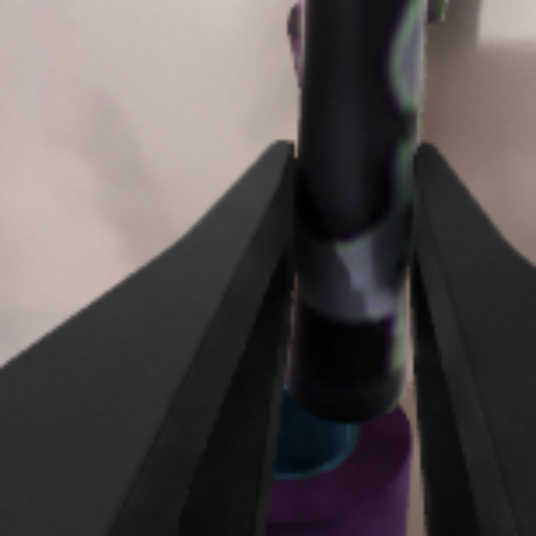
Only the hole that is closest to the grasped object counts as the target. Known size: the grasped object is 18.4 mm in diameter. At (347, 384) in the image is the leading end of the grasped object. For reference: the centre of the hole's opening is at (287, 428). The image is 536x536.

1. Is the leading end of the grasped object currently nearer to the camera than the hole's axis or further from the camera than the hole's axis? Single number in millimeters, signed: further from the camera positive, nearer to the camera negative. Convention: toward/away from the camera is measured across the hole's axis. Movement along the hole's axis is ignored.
-0.9
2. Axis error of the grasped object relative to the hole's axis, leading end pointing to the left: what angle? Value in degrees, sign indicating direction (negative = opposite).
-1
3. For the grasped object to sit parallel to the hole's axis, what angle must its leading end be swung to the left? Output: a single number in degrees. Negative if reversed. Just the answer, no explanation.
1
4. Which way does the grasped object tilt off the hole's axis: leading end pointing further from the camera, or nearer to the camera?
further
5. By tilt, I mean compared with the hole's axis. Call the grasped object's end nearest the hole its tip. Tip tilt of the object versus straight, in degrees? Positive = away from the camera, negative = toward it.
+9°
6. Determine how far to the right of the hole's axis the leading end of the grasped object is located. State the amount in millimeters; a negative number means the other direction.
8.8
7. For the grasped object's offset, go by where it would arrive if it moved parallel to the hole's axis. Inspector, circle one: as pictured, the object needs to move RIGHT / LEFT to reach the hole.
Left
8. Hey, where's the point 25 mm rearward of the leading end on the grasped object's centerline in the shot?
(353, 241)
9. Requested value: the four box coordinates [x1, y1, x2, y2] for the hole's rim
[223, 389, 350, 472]
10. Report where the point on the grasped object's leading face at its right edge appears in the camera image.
(407, 385)
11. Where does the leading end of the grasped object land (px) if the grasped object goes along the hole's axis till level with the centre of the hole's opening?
(344, 433)
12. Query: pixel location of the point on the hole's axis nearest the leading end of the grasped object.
(289, 378)
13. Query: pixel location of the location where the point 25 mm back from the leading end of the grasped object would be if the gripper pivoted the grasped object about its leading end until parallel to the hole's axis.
(355, 228)
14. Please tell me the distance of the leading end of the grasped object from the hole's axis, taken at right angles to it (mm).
8.8
